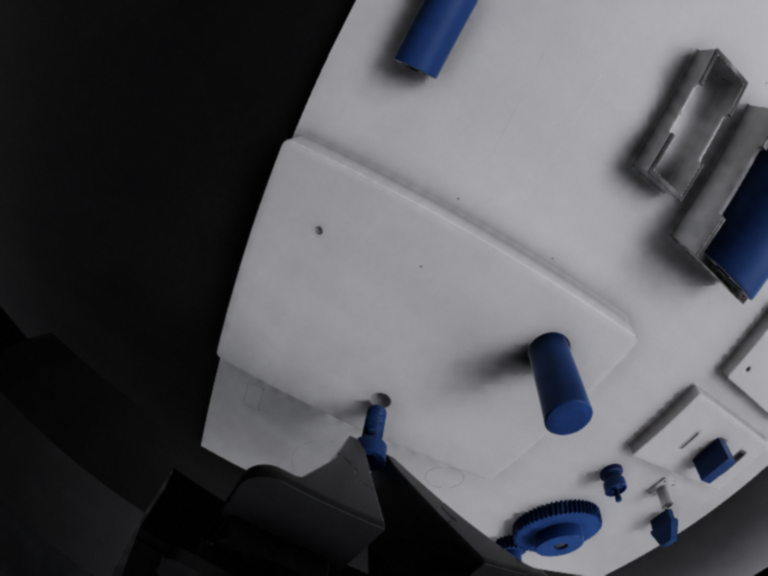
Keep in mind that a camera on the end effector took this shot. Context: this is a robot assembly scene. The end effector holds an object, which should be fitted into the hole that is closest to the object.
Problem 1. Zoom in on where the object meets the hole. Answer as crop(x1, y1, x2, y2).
crop(310, 370, 420, 480)
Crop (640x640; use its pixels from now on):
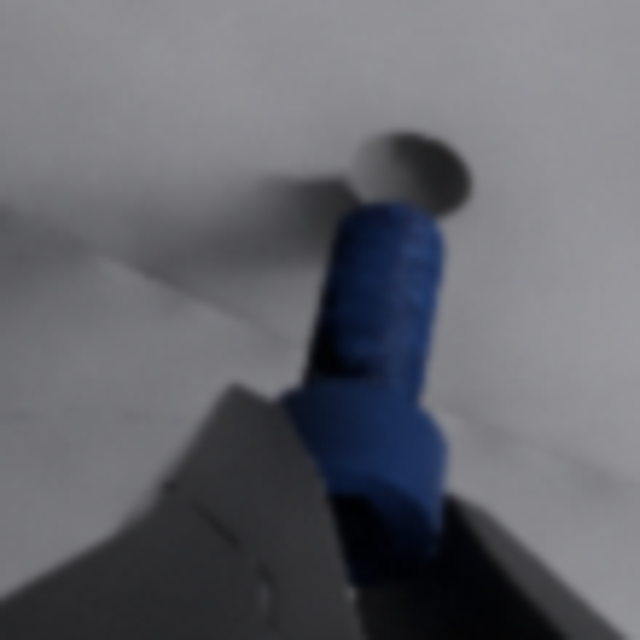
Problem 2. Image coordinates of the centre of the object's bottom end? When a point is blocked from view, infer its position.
[390, 241]
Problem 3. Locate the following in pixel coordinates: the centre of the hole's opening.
[408, 178]
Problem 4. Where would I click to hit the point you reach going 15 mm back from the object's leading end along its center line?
[363, 387]
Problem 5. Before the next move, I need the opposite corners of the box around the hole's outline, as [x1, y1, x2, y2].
[349, 134, 468, 221]
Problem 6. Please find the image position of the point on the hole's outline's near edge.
[419, 136]
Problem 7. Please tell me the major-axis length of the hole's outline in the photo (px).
122
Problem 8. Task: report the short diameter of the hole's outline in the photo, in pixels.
84
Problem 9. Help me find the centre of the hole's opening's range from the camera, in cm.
16.8 cm
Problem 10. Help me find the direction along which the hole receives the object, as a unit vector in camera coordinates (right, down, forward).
[0.16, -0.46, 0.87]
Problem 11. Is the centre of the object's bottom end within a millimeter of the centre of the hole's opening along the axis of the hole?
No
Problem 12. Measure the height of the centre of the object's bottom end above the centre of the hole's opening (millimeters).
4
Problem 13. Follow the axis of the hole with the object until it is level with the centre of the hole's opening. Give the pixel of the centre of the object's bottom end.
[400, 200]
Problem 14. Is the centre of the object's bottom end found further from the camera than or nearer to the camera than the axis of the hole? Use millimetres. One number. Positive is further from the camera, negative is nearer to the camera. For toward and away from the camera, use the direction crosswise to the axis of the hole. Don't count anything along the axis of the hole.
2
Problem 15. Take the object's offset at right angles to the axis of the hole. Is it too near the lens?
No
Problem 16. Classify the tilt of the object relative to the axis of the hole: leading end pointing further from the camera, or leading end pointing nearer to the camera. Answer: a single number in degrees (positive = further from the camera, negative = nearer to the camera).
4
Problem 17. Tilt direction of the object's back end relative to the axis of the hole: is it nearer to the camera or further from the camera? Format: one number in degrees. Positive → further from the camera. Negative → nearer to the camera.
-4
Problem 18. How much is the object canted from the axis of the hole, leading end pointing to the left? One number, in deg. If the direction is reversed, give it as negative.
2
